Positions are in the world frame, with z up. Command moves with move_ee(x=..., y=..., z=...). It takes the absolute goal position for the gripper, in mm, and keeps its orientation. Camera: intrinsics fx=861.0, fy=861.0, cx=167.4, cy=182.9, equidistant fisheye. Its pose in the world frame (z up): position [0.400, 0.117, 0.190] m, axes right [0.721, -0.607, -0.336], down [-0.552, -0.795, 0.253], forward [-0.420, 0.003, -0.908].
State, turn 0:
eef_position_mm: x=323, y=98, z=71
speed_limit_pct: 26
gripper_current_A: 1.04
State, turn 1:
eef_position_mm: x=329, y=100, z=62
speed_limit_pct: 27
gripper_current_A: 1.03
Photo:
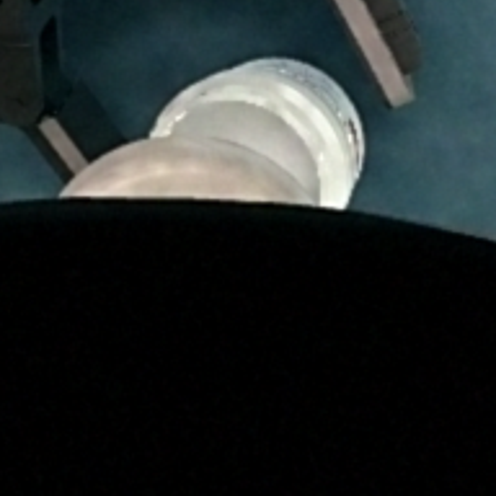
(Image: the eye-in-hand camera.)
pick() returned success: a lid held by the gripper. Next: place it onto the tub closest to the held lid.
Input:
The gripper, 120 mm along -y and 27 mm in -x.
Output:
move_ee(x=302, y=-20, z=62)

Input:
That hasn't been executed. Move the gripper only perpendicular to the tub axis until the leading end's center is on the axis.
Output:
move_ee(x=331, y=106, z=62)
